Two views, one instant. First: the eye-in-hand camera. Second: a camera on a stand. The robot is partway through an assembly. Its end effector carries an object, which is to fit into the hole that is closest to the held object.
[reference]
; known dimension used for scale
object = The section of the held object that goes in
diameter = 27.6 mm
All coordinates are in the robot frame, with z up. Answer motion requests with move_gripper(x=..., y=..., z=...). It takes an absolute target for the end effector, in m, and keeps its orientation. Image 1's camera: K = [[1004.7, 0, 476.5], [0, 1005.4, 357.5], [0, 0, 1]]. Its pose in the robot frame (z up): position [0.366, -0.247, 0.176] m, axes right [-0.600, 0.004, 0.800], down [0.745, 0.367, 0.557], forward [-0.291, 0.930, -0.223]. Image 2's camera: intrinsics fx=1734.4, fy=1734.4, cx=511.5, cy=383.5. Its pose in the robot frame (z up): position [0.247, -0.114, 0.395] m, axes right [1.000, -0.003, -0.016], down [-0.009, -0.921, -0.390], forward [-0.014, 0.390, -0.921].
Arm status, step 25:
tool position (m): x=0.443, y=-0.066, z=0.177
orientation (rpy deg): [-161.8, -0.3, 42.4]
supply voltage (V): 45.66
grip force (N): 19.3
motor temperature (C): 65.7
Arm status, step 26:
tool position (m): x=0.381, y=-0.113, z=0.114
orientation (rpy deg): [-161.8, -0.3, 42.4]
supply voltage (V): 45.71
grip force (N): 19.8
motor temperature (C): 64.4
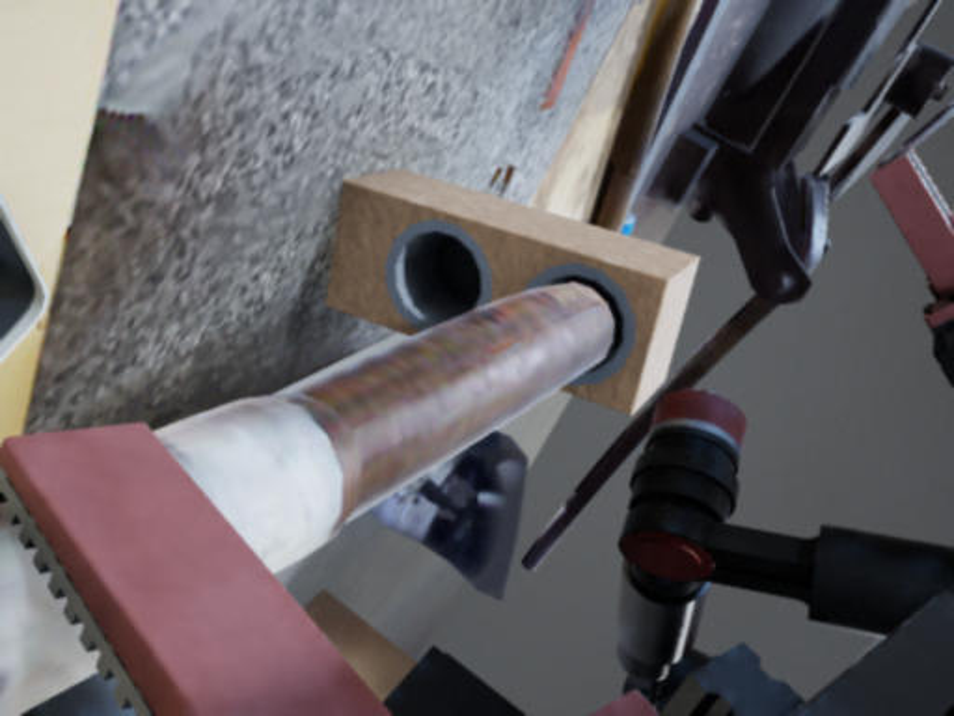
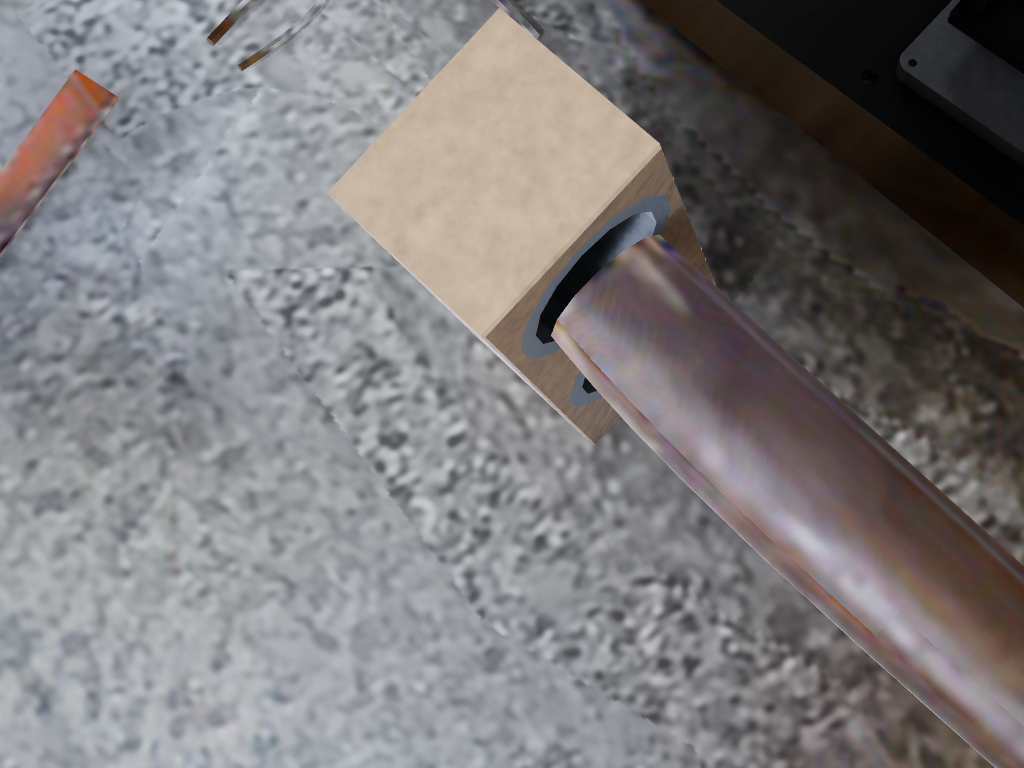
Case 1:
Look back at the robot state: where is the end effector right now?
x=0.381, y=-0.113, z=0.114

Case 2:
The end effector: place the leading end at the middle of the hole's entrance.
move_gripper(x=0.380, y=-0.111, z=0.114)

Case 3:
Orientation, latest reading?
[-161.8, -0.3, 42.4]
